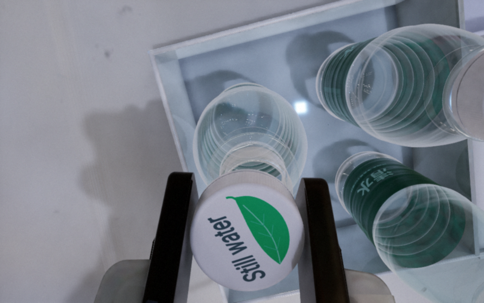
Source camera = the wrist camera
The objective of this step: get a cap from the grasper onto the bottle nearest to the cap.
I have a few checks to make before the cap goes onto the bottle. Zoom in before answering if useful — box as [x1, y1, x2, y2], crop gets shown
[140, 123, 320, 303]
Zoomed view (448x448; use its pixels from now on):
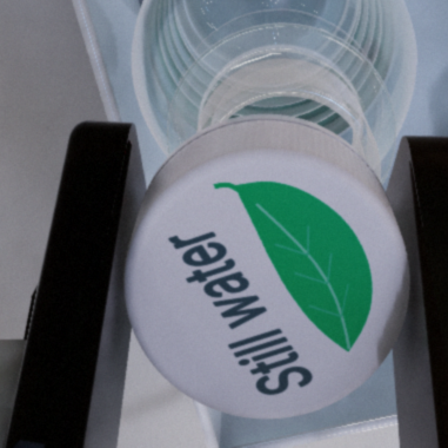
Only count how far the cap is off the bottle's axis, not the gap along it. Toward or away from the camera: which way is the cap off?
Away from the camera
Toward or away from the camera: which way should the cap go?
Toward the camera
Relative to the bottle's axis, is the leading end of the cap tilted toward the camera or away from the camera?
Away
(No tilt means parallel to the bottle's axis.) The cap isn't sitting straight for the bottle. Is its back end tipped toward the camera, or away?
Toward
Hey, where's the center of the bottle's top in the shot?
(285, 176)
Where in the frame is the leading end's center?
(265, 238)
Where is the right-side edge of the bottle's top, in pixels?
(382, 170)
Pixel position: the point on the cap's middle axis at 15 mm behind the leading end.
(266, 289)
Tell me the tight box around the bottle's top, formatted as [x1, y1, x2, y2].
[188, 82, 381, 264]
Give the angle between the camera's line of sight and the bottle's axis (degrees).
22°
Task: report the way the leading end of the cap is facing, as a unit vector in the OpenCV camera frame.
[0.00, -0.16, 0.99]
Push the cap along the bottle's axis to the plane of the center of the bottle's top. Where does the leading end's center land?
(264, 223)
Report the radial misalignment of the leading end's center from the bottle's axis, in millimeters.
7.2 mm
